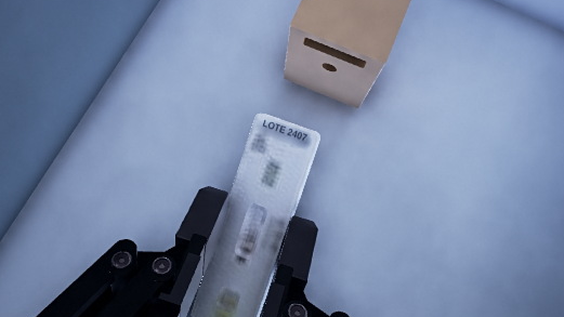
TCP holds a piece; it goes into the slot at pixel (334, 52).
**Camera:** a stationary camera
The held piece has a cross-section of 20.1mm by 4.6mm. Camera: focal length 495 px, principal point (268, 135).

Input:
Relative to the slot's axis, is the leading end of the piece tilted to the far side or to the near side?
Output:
Near side
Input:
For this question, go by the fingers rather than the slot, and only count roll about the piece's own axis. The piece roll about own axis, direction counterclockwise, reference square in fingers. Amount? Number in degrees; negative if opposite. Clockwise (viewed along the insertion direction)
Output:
11.5
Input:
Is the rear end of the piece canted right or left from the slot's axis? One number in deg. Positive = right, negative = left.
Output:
5.0
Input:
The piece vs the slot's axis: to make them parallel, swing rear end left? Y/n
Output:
Yes
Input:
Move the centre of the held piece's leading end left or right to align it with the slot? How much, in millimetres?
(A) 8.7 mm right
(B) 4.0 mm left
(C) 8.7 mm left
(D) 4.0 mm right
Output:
D
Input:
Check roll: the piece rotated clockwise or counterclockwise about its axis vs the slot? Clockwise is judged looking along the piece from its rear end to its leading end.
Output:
Counterclockwise
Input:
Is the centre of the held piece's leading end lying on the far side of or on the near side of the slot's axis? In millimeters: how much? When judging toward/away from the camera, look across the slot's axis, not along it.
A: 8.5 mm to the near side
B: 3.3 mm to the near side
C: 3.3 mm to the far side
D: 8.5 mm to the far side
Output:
B
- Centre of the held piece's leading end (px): (289, 122)
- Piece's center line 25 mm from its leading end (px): (262, 201)
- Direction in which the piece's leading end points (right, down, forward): [0.31, -0.94, -0.11]
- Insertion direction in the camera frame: [0.40, -0.88, 0.26]
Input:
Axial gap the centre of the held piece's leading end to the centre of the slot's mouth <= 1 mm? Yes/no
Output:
No
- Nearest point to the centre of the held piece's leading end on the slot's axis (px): (300, 131)
